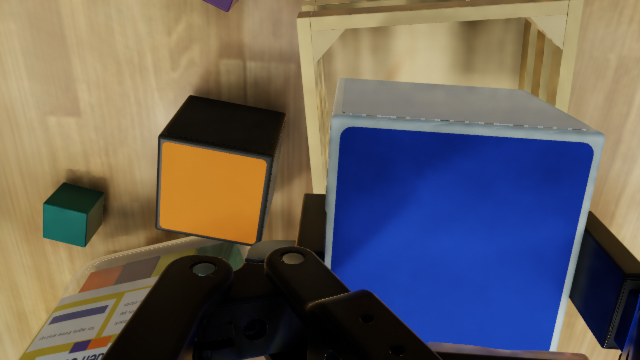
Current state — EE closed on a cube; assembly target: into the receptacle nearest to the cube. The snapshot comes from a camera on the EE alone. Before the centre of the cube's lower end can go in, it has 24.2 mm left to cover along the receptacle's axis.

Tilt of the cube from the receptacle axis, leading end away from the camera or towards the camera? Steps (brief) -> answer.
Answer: Leading end at (420, 171)
50 mm back along its center line: (439, 220)
If it were straight, that would be at (435, 245)
The difference has a component of 22.8 px towards the camera
At about 2.6 px/mm, that's 22.8 / 2.6 = 8.8 mm
Its tail end leans asin(8.8 / 50) = 10° that way, so its leading end points away from the camera
So: Away
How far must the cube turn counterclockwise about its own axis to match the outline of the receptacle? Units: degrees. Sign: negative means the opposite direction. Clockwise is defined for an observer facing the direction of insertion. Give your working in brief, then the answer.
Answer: Across its leading end, its midline runs from (332, 165) to (509, 178)
Matched to the receptacle, that would run from (332, 175) to (510, 167)
So it's rolled about 7° clockwise
So: 7
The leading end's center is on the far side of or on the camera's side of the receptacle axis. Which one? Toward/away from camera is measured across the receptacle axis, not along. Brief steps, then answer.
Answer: Leading end at (420, 171), receptacle at (432, 186)
Gap along the axis ≈ 24.2 mm
Pushed straight in, it lands at (415, 145)
Its miss has a component of 43.9 px towards the camera
Scale that way ≈ 1.97 px/mm
Offset = 43.9 / 1.97 = 22.3 mm
So: Camera's side
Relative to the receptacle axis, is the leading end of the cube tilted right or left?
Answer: Left
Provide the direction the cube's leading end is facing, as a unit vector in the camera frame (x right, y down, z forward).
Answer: [0.06, -0.32, 0.95]
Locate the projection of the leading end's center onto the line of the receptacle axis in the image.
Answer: (439, 215)
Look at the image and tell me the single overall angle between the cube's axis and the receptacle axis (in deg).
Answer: 11
